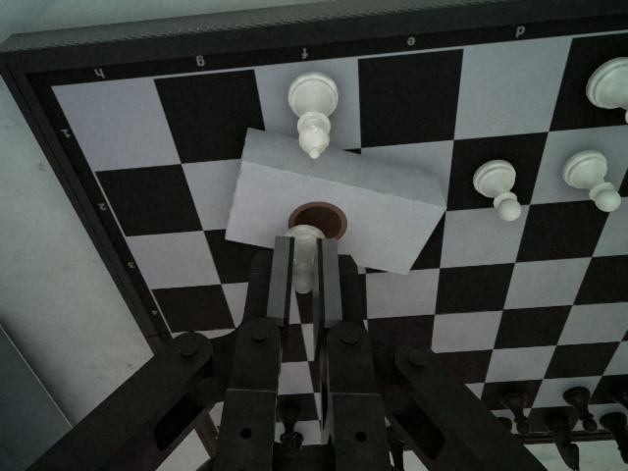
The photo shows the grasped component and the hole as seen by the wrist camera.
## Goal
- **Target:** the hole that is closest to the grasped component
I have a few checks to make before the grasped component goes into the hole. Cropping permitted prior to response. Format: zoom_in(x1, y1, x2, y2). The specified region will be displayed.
zoom_in(250, 140, 390, 280)
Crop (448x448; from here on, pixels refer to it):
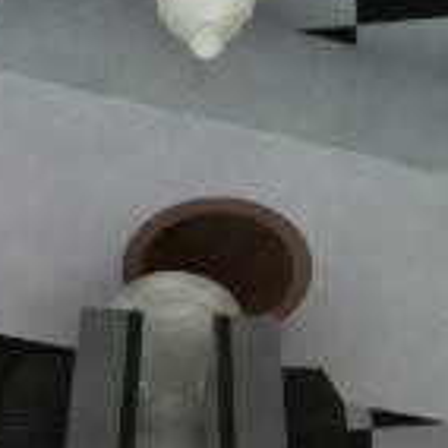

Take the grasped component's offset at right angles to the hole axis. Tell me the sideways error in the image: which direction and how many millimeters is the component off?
Left, 5 mm

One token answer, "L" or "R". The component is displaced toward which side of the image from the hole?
L
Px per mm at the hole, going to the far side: 6.4

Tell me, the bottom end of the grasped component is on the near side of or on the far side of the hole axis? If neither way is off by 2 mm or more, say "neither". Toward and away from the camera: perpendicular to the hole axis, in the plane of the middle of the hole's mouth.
Far side

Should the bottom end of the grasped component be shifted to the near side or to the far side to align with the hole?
Near side
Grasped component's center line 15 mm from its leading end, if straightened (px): [174, 411]
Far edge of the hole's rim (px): [216, 328]
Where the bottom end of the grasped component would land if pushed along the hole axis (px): [174, 305]
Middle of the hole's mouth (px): [217, 272]
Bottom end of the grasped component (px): [174, 319]
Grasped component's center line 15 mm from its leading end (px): [171, 410]
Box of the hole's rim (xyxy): [139, 211, 294, 328]
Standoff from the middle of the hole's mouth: 2 mm

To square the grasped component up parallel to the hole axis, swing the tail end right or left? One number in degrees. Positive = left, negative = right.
-1
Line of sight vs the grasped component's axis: 42°
